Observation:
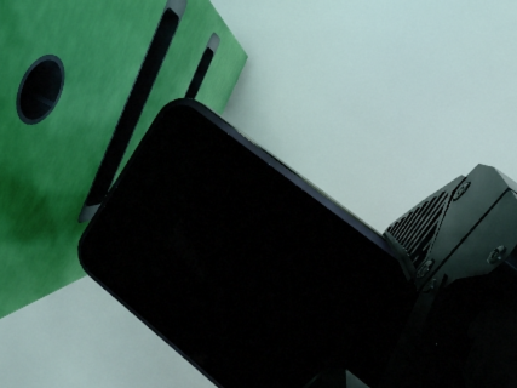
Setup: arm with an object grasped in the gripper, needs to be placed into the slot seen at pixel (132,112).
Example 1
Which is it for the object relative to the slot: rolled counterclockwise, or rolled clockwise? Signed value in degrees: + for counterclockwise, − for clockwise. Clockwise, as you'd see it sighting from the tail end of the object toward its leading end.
0
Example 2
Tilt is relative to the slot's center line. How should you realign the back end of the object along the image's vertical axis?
Tilt it up
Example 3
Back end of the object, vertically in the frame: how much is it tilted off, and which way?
11°, down
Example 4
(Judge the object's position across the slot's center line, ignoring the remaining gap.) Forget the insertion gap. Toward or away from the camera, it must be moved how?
Away from the camera
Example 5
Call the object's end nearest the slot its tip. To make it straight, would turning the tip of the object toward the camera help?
Yes
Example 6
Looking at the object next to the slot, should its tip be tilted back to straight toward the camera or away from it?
Its tip should be tilted back toward the camera.
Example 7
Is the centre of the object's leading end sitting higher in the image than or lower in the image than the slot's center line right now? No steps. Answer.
Lower
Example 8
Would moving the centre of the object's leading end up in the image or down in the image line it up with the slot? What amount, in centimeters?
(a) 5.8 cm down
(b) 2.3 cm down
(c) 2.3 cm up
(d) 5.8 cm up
c
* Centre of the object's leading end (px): [125, 175]
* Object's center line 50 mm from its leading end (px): [226, 256]
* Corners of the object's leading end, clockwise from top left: [164, 98], [179, 104], [92, 241], [72, 245]
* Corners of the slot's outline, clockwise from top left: [167, 5], [180, 18], [102, 203], [84, 207]
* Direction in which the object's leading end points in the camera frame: [-0.77, -0.61, 0.17]
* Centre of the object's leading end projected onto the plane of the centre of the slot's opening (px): [103, 164]
